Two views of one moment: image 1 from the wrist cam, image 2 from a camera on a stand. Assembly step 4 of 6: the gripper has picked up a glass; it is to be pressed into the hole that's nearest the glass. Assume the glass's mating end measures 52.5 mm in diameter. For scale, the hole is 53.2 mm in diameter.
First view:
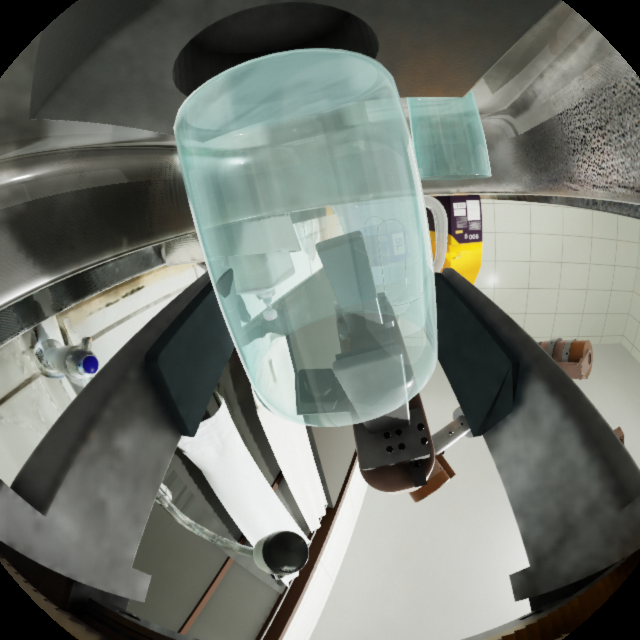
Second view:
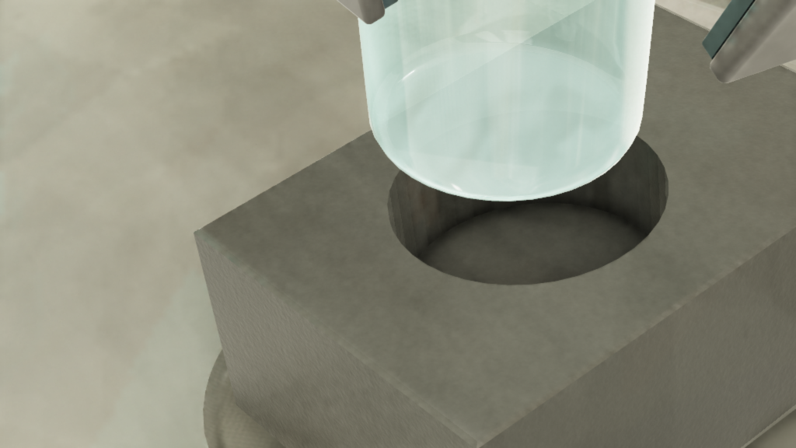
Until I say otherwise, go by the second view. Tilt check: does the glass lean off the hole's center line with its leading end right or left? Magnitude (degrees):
Left, 5°

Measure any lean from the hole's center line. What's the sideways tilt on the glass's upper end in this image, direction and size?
Right, 5°

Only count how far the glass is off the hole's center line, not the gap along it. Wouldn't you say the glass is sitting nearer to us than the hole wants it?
No

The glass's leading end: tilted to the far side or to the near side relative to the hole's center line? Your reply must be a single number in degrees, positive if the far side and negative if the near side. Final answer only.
2

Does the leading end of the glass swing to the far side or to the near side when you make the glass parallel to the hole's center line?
Near side
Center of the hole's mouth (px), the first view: [276, 65]
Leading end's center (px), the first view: [281, 97]
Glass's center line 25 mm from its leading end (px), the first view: [305, 193]
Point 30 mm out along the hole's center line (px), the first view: [293, 164]
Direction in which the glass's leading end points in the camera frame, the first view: [-0.22, -0.87, -0.44]
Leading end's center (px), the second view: [504, 120]
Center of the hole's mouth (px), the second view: [526, 192]
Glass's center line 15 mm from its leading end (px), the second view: [504, 54]
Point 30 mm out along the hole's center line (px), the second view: [513, 61]
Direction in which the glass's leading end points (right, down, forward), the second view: [0.04, 0.76, 0.65]
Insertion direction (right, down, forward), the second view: [0.12, 0.77, 0.62]
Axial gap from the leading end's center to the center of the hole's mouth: 13 mm
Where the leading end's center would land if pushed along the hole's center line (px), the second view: [511, 176]
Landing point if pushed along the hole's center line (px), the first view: [274, 54]
